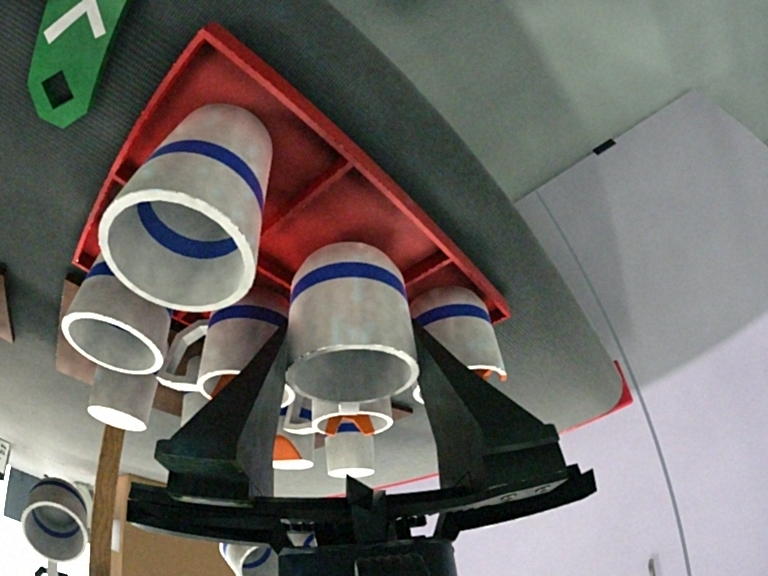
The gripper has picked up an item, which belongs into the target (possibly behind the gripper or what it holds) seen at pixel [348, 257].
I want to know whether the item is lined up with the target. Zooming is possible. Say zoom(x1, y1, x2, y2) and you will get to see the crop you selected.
zoom(160, 90, 500, 430)
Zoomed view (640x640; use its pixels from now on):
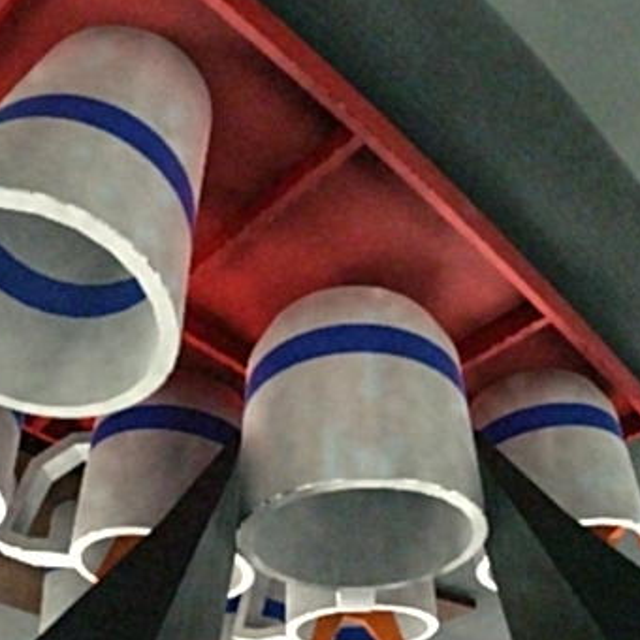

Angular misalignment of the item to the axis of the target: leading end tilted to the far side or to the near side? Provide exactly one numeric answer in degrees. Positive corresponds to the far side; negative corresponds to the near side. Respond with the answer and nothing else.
0.8

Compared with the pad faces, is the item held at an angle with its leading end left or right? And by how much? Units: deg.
0.3° left

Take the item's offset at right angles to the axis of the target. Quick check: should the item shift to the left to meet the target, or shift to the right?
It should shift to the right.

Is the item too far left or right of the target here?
left

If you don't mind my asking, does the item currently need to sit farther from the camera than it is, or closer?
closer

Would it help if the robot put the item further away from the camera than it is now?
No

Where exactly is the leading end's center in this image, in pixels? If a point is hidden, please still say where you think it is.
(352, 351)

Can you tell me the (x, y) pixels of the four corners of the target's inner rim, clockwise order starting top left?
(158, 315), (365, 142), (547, 317), (350, 429)

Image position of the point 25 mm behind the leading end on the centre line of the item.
(356, 425)

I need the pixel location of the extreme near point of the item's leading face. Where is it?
(349, 283)

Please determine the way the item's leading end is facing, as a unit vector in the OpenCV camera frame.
[-0.10, -0.76, 0.64]

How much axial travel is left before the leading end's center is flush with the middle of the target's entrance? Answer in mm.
4.9 mm

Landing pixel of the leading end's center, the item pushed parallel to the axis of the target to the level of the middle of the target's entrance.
(352, 337)

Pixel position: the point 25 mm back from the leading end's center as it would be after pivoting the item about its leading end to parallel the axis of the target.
(355, 426)
